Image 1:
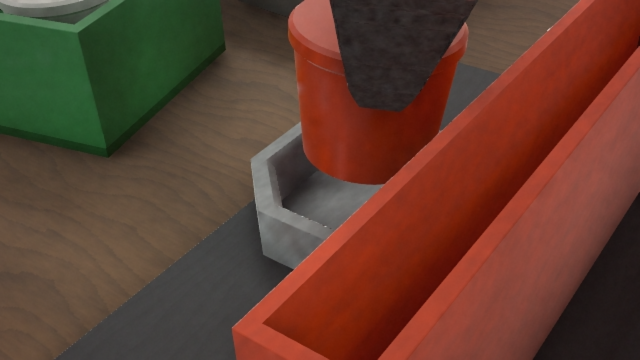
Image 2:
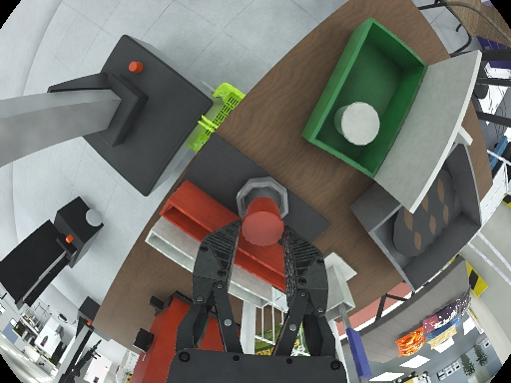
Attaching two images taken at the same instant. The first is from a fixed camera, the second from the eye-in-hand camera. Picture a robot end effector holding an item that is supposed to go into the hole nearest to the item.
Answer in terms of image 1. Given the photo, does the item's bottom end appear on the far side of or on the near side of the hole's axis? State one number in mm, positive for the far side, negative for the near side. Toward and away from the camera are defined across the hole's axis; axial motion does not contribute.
0
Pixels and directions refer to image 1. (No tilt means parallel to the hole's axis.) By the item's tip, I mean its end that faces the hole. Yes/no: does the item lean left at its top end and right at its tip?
no
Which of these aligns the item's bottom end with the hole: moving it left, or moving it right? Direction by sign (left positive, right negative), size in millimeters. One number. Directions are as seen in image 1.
2
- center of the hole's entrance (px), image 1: (360, 169)
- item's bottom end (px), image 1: (367, 147)
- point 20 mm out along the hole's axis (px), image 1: (360, 100)
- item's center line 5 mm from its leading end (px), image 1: (369, 130)
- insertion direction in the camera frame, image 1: [0.04, 0.80, 0.59]
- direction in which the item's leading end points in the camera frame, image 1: [-0.03, 0.81, 0.59]
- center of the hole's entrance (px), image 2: (262, 205)
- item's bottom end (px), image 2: (262, 210)
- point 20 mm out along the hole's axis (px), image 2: (262, 215)
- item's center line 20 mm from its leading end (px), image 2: (262, 221)
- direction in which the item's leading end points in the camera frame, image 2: [0.04, -0.47, 0.88]
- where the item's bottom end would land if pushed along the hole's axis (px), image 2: (263, 207)
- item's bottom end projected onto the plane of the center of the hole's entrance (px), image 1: (367, 168)
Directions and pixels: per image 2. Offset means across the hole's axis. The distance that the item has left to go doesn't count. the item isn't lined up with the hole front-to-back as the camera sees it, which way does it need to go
forward, toward the camera
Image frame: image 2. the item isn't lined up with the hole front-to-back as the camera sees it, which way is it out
back, away from the camera
